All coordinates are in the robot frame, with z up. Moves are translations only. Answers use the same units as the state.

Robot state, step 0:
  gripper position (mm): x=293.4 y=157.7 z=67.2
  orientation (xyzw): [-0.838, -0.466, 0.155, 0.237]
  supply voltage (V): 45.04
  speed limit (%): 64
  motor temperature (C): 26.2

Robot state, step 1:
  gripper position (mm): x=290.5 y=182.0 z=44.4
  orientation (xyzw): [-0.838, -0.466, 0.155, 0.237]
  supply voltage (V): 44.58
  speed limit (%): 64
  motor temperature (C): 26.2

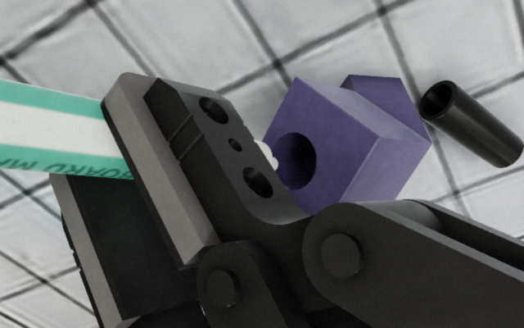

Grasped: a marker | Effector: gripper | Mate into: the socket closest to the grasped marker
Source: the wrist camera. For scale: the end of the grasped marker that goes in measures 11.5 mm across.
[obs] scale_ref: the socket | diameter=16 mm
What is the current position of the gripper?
x=290.5 y=182.0 z=44.4
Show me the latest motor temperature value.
26.2 C
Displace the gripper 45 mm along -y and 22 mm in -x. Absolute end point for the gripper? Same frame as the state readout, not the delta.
x=268.5 y=137.0 z=44.4
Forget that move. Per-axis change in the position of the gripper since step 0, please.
x=-2.9 y=24.3 z=-22.8
